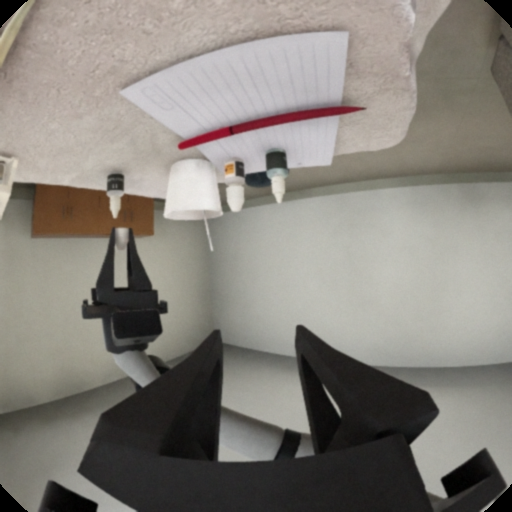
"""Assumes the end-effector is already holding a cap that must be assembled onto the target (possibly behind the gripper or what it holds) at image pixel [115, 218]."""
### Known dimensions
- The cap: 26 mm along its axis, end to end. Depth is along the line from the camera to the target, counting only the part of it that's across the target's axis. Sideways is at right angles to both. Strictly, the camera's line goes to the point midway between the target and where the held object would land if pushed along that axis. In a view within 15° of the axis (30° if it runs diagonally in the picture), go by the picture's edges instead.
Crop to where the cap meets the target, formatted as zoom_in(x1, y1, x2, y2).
zoom_in(70, 190, 170, 290)
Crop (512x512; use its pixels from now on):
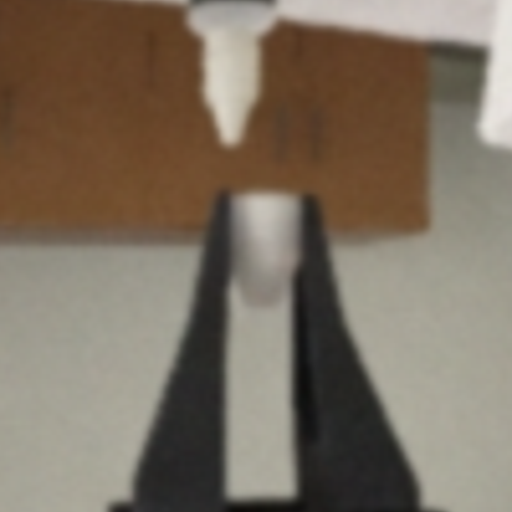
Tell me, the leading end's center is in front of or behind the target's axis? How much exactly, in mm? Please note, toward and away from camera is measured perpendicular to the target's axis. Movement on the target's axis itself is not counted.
Hard to tell from this view: probably between 11 mm in front and 18 mm behind. A closer look or another angle would help.
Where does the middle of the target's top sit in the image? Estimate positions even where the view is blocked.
(231, 143)
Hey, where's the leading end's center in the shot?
(262, 198)
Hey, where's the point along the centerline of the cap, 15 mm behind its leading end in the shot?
(262, 261)
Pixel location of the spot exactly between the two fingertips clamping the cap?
(265, 194)
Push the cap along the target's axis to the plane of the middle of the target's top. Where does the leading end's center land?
(262, 149)
